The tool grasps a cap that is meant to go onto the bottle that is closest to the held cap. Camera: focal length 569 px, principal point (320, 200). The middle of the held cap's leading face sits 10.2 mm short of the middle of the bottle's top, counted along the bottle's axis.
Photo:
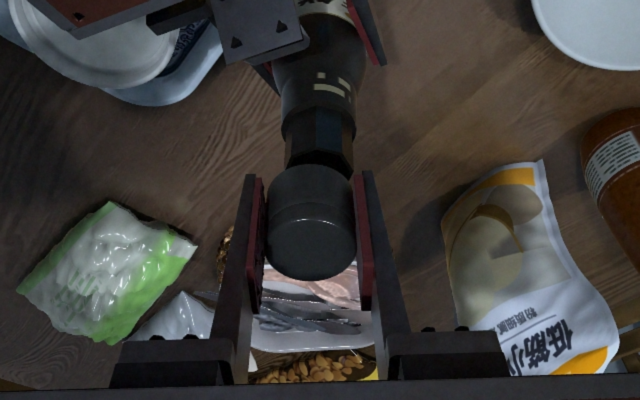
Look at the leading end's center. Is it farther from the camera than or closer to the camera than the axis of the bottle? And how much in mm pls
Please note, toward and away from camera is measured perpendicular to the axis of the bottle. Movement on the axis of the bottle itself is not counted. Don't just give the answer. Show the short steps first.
Leading end at (310, 199), bottle at (318, 173)
Gap along the axis ≈ 10.2 mm
Pushed straight on, it lands at (310, 179)
Its miss has a component of 5.9 px farther from the camera
Scale that way ≈ 1.95 px/mm
Offset = 5.9 / 1.95 = 3.0 mm
Final answer: 3.0 mm farther

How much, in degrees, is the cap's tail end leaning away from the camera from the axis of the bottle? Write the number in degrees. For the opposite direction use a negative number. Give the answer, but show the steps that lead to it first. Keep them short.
Leading end at (310, 199)
20 mm back along its center line: (310, 237)
If it were straight, that would be at (309, 242)
The difference has a component of 4.3 px closer to the camera
At about 1.91 px/mm, that's 4.3 / 1.91 = 2.3 mm
Its tail end leans asin(2.3 / 20) = 7° that way, so its leading end points farther from the camera
Final answer: -7

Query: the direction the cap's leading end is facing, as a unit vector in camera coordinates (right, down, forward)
[-0.02, -0.64, 0.76]

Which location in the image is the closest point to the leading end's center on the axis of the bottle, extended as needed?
(318, 193)
